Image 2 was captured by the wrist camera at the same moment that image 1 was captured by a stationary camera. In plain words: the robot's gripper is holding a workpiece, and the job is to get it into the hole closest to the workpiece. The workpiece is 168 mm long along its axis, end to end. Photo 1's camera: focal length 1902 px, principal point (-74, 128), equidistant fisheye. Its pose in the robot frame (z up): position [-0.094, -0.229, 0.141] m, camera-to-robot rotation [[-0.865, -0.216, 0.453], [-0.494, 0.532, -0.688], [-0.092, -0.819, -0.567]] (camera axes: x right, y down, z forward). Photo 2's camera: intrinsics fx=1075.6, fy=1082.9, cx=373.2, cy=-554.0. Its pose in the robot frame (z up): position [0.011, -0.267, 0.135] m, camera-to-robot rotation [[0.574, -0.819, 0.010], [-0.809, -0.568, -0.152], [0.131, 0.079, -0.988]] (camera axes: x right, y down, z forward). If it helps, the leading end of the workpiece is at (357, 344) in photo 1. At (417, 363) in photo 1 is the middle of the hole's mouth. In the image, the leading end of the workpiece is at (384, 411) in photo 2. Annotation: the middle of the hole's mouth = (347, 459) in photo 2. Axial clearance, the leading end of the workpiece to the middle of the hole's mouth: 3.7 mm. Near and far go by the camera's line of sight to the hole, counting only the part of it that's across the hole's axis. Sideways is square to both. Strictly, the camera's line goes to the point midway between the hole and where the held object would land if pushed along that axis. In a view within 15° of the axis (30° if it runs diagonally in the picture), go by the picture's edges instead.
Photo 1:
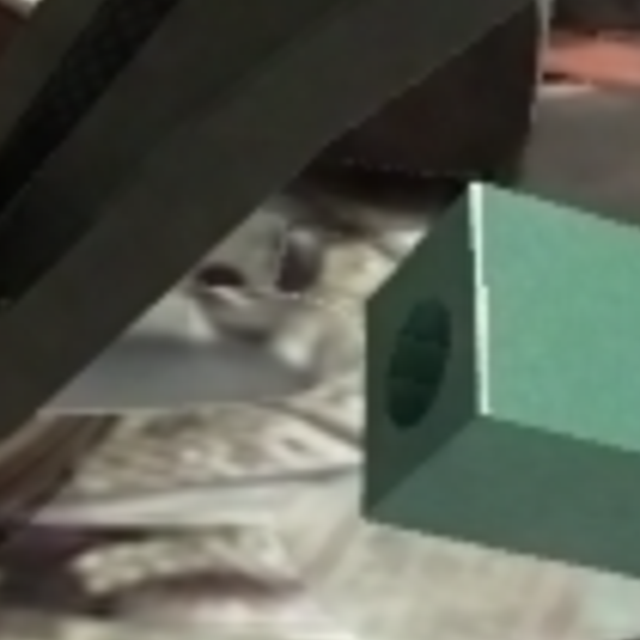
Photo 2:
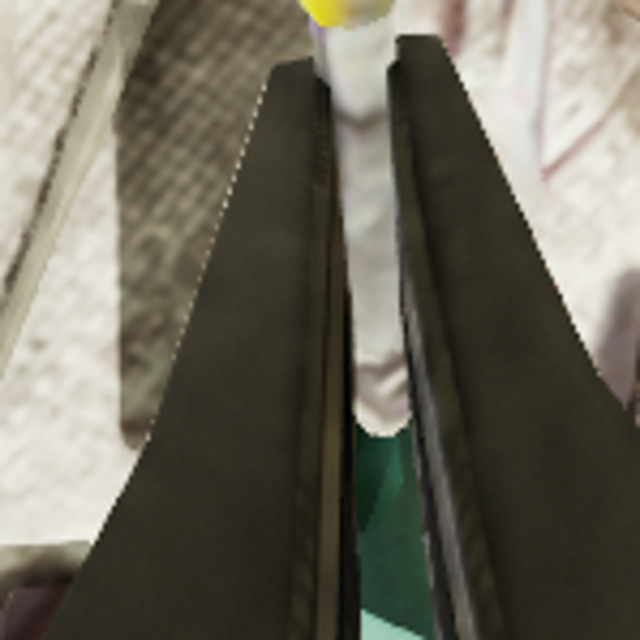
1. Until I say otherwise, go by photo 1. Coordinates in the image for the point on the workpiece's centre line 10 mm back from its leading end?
(239, 345)
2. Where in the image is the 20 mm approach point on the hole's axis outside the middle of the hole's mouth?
(175, 301)
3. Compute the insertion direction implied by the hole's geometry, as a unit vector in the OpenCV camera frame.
[0.96, 0.26, 0.14]
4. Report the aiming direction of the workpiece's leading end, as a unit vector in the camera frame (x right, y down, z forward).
[0.97, 0.03, 0.25]
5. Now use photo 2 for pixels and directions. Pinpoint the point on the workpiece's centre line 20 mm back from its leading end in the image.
(372, 266)
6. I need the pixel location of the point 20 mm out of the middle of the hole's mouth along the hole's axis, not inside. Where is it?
(384, 345)
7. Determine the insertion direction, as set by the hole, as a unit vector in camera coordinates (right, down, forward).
[-0.17, 0.89, 0.43]
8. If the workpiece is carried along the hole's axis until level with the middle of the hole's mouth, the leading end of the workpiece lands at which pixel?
(377, 431)
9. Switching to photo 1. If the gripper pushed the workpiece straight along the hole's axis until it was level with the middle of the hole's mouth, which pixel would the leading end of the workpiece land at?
(399, 355)
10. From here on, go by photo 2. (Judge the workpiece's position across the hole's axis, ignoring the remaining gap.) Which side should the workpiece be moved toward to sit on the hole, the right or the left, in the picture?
left
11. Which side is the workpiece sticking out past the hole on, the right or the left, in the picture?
right
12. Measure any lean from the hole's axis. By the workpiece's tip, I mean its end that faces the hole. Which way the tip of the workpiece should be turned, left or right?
It should be turned to the left.
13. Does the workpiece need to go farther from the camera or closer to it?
Closer to the camera, by 3.2 mm.
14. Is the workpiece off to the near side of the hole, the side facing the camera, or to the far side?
far
